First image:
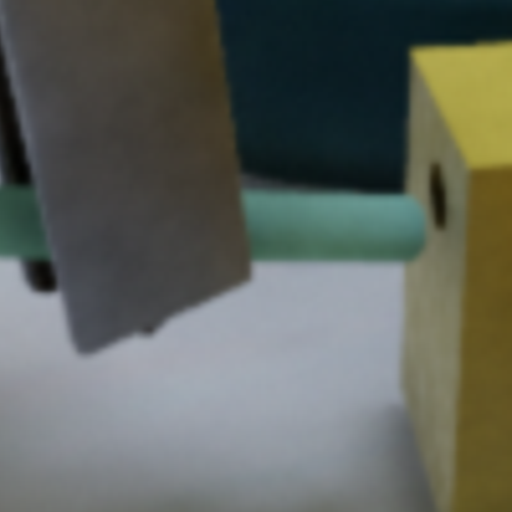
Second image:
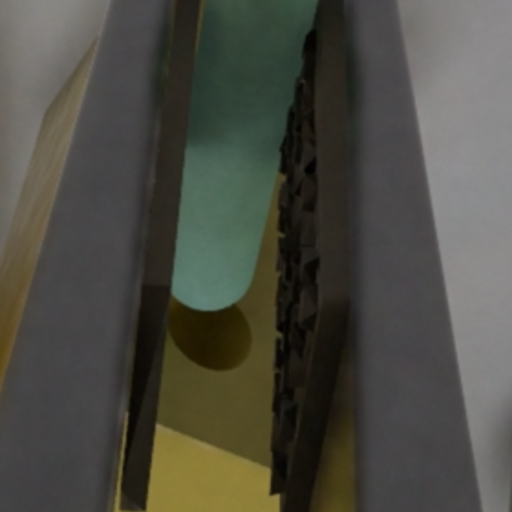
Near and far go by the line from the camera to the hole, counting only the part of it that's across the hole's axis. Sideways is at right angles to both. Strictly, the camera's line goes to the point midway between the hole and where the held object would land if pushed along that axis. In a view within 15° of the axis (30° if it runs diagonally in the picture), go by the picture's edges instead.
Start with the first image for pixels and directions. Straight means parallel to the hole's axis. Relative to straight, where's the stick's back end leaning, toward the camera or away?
It's leaning toward the camera.
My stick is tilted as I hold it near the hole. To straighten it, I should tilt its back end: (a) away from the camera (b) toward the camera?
a
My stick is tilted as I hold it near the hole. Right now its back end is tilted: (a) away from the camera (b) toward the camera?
b
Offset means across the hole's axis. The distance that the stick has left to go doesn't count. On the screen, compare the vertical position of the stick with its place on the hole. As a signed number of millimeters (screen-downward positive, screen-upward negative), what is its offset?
+4.8 mm
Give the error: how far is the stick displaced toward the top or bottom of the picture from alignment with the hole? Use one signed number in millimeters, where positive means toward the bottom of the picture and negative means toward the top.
+4.8 mm
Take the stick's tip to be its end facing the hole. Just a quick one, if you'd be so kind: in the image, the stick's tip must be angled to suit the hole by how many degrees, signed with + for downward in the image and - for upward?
-4.8°
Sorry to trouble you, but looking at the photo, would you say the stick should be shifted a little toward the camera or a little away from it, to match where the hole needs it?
away
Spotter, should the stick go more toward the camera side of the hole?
No
